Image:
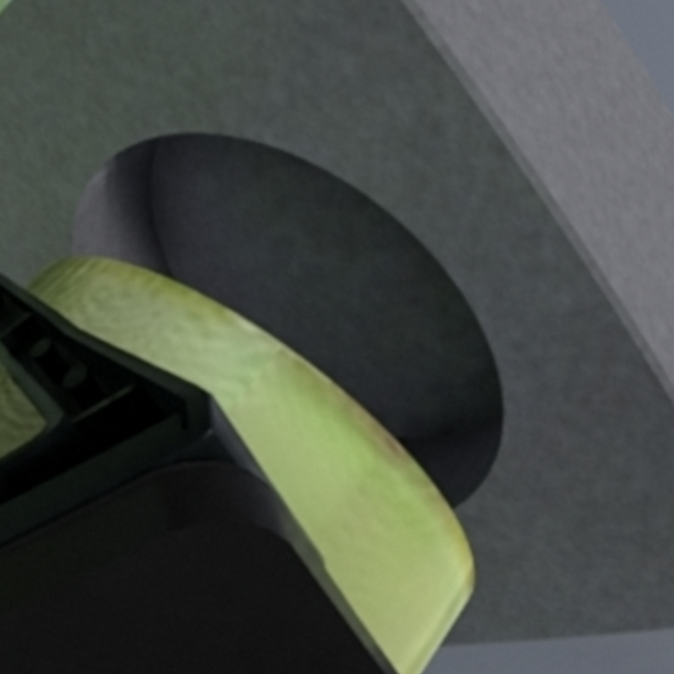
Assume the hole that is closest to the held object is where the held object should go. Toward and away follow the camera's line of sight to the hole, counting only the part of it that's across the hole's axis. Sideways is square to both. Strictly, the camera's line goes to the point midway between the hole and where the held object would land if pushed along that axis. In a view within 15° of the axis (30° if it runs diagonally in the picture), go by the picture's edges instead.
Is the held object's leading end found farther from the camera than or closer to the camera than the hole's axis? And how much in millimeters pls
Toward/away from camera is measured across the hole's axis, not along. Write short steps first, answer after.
Leading end at [239, 453], hole at [268, 353]
Gap along the axis ≈ 22.0 mm
Pushed straight in, it lands at [307, 365]
Its miss has a component of 15.1 px closer to the camera
Scale that way ≈ 3.58 px/mm
Offset = 15.1 / 3.58 = 4.2 mm
Answer: 4.2 mm closer
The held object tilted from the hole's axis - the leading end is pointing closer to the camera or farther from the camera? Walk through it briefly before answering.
Leading end at [239, 453]
10 mm back along its center line: [201, 501]
If it were straight, that would be at [205, 497]
The difference has a component of 6.9 px farther from the camera
At about 3.12 px/mm, that's 6.9 / 3.12 = 2.2 mm
Its rear end leans asin(2.2 / 10) = 13° that way, so its leading end points closer to the camera
Answer: closer
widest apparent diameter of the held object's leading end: 536 px
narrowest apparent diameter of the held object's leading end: 183 px
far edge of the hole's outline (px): [192, 452]
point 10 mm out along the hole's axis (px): [238, 390]
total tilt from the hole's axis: 13°
